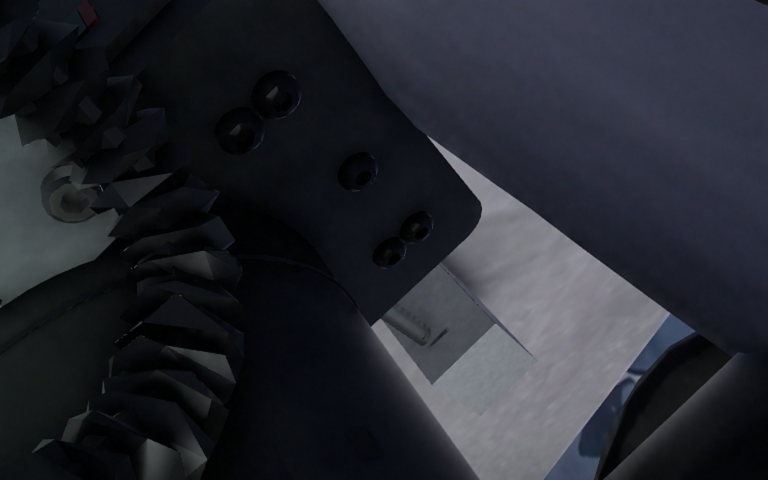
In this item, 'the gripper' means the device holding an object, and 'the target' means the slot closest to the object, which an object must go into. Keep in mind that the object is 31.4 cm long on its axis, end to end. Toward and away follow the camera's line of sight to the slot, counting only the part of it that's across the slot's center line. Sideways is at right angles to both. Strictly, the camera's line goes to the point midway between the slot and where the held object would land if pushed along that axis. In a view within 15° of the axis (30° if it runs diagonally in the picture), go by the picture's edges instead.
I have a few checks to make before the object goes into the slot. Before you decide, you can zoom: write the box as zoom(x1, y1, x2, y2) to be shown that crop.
zoom(380, 290, 480, 390)
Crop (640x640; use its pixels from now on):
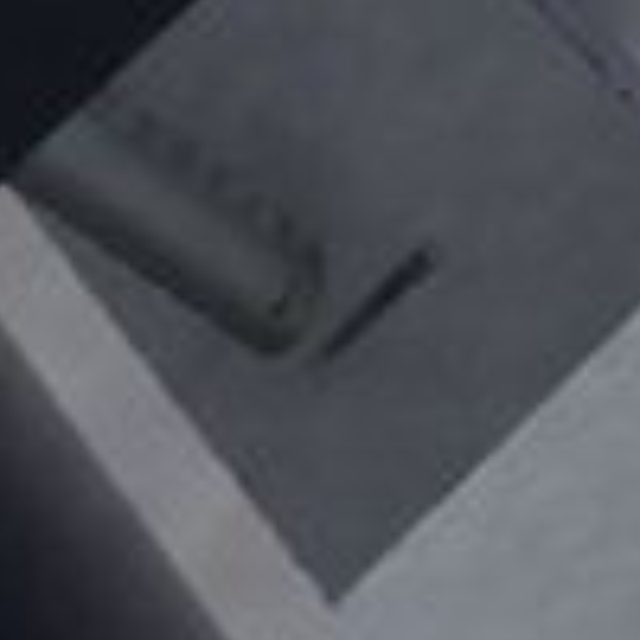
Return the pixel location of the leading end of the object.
[311, 313]
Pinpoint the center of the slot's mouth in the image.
[373, 304]
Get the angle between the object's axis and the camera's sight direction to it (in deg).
29 degrees
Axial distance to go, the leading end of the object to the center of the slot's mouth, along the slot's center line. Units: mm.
2.5 mm
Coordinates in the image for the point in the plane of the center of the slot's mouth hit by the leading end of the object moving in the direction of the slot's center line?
[325, 324]
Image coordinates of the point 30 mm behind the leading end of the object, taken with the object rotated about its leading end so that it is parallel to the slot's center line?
[123, 177]
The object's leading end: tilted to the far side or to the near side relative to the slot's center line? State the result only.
Far side
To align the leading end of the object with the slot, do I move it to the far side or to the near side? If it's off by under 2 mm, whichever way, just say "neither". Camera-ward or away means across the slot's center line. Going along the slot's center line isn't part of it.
Near side
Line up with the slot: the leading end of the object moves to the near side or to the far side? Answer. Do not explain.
Near side
